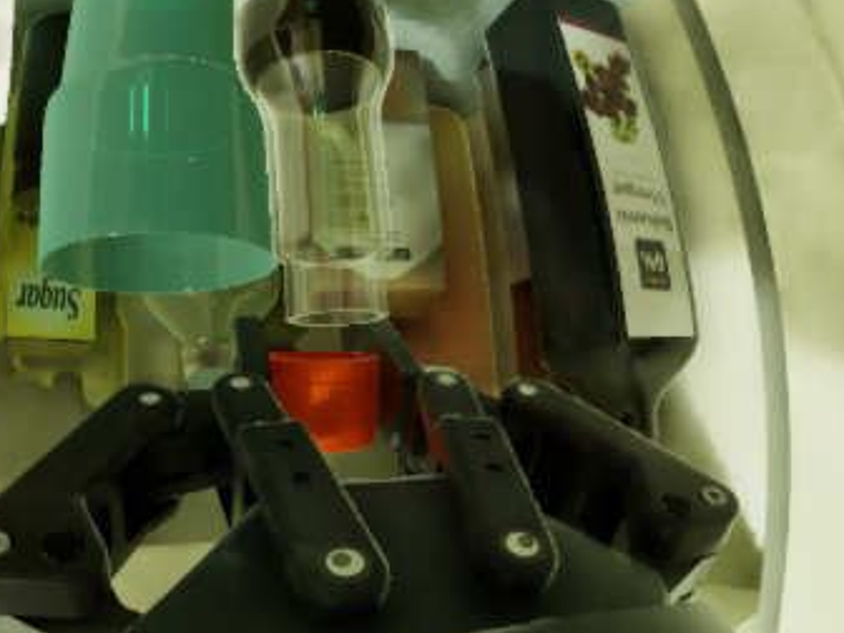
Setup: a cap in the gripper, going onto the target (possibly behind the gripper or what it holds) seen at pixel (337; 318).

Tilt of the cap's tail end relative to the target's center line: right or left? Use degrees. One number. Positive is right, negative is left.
-3
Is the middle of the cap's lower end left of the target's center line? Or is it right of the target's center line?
Left
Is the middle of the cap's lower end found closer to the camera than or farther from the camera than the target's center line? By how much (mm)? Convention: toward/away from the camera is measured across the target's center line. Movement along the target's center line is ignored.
Unclear from this view: probably between 1 mm farther and 18 mm farther. A closer look or another angle would help.
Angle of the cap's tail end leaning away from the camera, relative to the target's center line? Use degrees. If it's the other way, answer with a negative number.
10
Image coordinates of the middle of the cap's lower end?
[318, 355]
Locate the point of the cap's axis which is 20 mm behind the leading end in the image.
[317, 430]
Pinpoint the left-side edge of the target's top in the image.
[285, 321]
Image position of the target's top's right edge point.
[388, 315]
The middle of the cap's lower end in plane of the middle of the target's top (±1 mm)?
No
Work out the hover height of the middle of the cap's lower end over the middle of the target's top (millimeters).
9 mm
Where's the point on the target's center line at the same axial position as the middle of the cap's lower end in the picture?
[338, 352]
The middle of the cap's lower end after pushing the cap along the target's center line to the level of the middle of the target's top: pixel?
[316, 322]
